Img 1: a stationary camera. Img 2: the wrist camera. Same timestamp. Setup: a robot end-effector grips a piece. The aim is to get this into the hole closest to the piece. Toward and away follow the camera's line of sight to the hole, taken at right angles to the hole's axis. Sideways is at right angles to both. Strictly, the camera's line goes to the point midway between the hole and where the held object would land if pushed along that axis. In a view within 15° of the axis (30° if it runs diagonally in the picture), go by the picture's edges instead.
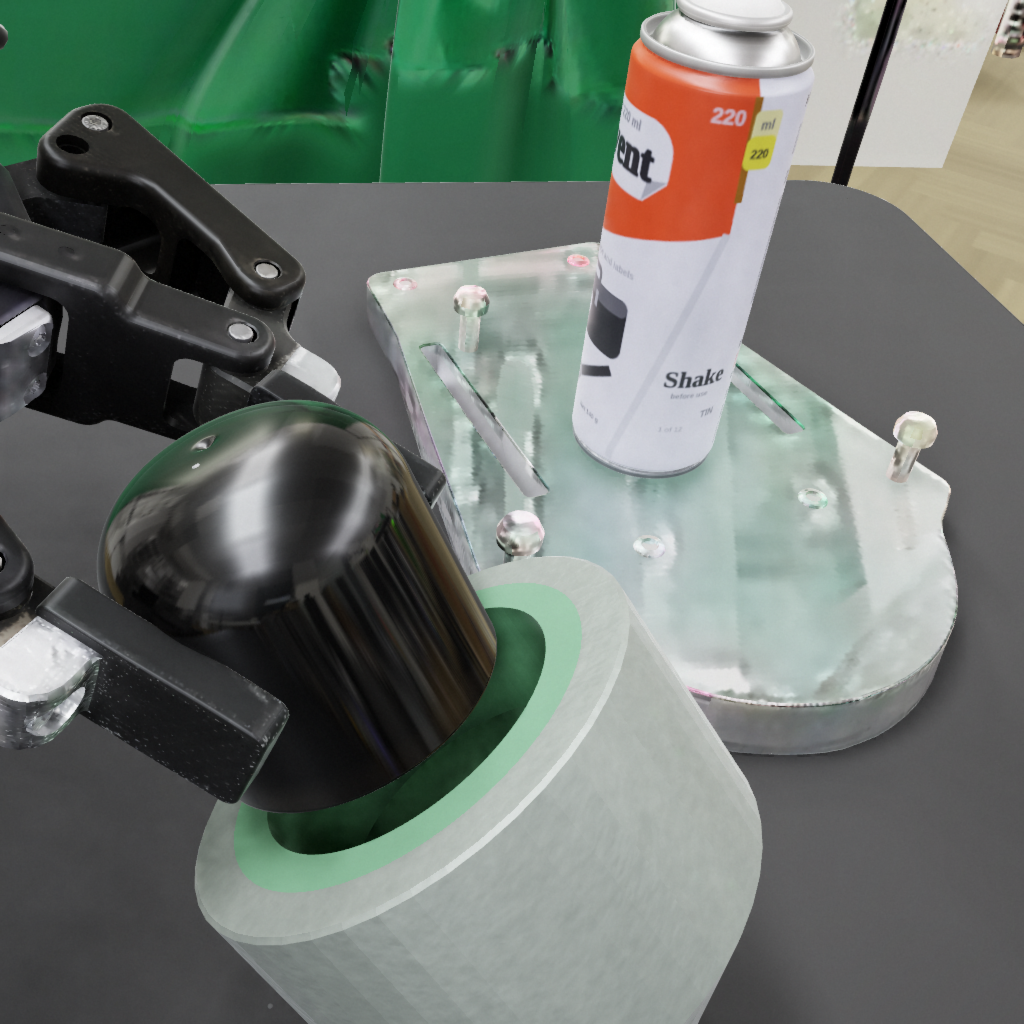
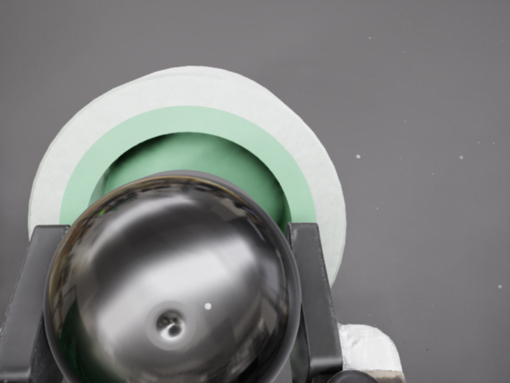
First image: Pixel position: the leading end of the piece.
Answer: (357, 692)

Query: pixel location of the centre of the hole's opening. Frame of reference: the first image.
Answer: (403, 719)

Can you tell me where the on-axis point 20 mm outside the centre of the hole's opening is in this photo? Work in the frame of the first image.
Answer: (336, 634)

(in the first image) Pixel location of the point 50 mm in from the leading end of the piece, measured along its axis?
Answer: (215, 460)

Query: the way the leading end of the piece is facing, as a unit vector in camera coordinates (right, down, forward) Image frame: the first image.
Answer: [0.36, 0.79, 0.49]

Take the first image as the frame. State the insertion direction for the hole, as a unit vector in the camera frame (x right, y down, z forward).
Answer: [0.53, 0.77, 0.35]

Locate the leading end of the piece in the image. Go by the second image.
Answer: (182, 268)

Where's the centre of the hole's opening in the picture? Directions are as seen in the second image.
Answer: (190, 234)

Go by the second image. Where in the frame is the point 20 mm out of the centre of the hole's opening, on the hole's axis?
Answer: (185, 261)

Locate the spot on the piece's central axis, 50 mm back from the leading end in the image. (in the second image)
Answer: (171, 320)

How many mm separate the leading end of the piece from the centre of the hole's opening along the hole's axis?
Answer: 6.5 mm

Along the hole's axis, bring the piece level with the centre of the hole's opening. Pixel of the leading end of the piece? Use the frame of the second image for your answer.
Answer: (184, 259)

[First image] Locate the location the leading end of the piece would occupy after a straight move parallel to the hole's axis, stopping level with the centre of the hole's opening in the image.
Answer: (378, 718)

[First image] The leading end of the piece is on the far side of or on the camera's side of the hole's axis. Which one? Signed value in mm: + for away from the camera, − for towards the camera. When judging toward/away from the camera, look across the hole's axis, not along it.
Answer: +6.9

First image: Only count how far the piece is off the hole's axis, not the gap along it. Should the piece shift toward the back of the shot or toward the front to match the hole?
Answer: Toward the front

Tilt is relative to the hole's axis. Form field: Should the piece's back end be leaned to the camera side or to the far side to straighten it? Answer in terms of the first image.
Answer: The back end should be leaned 10.5° to the far side.

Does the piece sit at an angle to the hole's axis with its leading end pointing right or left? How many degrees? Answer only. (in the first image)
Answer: Left, 6.2°

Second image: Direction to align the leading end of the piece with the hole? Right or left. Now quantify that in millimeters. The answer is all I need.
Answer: Right, 0.4 mm
